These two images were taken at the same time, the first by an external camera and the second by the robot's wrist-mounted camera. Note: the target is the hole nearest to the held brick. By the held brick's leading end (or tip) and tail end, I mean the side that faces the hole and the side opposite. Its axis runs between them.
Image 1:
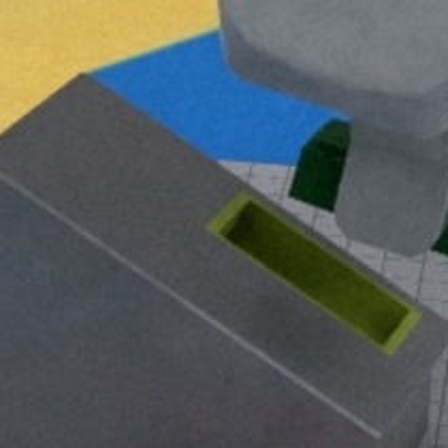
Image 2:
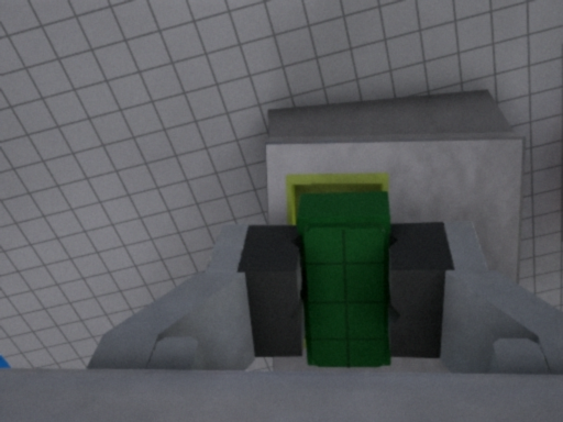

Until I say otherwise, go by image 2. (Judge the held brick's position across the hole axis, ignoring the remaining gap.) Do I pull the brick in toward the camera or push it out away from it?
Push it out away from the camera, 4.6 mm.
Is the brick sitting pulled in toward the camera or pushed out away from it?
Pulled in toward the camera, 4.6 mm.
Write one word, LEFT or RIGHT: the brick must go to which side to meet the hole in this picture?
LEFT
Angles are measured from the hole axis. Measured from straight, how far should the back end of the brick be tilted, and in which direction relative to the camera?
15°, toward the camera
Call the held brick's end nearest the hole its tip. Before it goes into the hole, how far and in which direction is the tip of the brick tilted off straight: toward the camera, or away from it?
15° toward the camera
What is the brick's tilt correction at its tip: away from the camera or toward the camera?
The tip needs 15° away from the camera.
